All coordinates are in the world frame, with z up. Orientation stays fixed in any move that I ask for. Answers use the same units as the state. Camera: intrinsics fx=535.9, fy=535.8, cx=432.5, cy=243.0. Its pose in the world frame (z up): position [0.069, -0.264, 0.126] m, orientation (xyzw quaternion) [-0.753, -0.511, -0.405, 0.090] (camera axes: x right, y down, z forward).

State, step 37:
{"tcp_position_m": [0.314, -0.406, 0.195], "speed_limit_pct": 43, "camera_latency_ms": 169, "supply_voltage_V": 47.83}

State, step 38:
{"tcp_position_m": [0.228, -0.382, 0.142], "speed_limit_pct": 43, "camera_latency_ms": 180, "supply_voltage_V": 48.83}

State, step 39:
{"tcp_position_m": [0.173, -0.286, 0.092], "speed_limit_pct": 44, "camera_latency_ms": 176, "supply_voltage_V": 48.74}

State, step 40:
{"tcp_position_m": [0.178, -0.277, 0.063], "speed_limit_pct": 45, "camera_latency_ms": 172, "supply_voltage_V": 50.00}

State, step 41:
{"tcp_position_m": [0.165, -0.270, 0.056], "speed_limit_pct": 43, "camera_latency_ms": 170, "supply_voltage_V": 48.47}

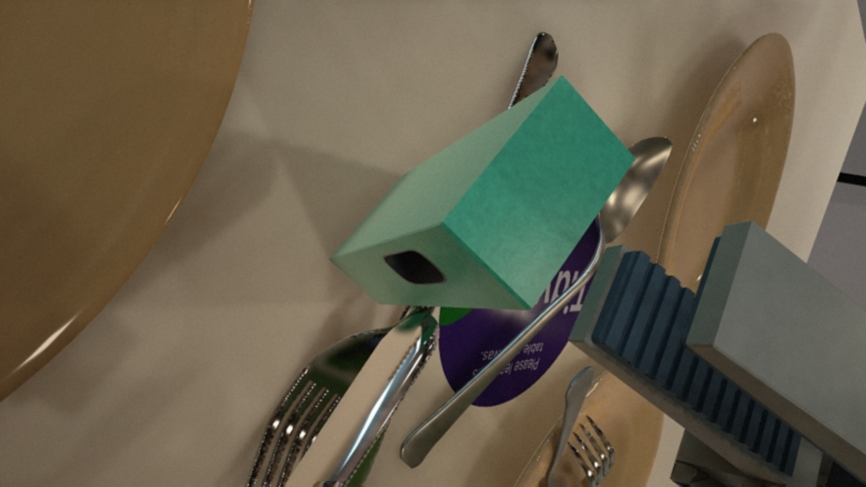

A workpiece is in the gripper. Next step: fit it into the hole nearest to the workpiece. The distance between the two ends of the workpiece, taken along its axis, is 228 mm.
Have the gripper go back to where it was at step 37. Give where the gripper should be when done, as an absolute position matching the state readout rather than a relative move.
[0.314, -0.406, 0.195]
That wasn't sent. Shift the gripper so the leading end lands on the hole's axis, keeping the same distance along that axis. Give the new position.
[0.158, -0.273, 0.052]
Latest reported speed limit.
43%
